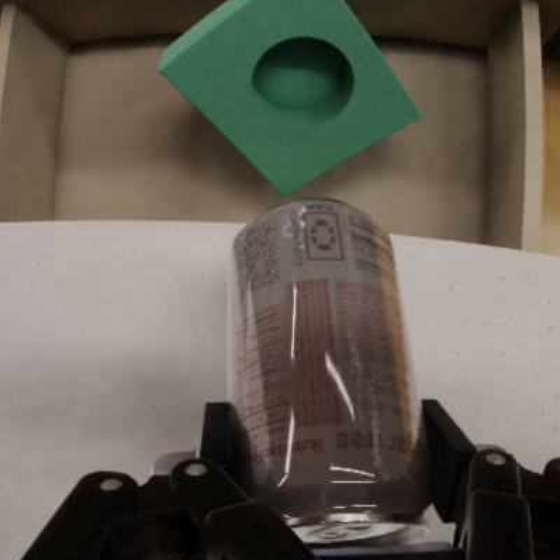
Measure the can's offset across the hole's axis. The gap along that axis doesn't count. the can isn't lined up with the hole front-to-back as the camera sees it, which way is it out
forward, toward the camera
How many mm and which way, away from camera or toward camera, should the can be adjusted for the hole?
6 mm away from the camera.
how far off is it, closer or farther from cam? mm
closer, 6 mm
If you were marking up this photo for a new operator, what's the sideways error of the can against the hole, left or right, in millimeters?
Left, 14 mm
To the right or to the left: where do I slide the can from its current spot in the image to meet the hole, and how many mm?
To the right, 14 mm
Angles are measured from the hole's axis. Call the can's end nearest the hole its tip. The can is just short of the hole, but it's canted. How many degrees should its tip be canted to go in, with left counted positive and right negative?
+4°
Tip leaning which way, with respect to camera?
Toward the camera.
